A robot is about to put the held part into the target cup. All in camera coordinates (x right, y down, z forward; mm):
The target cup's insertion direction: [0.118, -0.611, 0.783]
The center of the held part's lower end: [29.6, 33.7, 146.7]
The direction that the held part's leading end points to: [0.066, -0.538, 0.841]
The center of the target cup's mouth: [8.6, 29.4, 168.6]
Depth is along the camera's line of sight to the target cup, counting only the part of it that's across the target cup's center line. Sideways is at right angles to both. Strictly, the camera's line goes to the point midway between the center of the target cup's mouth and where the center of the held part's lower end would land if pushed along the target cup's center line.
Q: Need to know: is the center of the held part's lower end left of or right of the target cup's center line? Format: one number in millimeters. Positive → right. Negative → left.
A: 23.8

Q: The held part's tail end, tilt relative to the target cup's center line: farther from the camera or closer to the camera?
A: Closer

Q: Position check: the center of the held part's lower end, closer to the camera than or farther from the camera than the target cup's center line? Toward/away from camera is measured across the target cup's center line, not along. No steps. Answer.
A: Closer

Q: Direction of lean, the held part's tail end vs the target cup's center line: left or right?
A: Right
